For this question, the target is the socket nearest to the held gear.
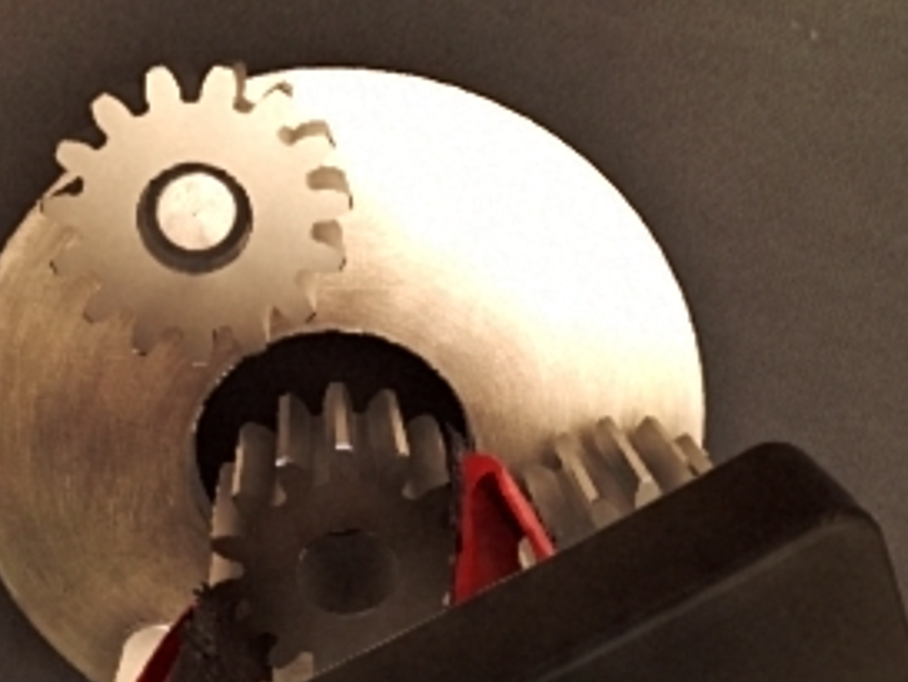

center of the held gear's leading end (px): (341, 496)
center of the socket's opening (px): (332, 467)
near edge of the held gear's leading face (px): (335, 381)
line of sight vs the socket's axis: 25°
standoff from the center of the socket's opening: 6.6 mm
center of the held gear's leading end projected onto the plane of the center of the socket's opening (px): (340, 479)
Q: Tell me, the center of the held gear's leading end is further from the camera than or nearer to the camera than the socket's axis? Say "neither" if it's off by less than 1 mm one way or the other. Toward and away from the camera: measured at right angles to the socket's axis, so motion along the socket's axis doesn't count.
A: further
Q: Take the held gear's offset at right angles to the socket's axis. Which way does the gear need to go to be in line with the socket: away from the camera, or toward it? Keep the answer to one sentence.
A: It needs to go toward the camera.
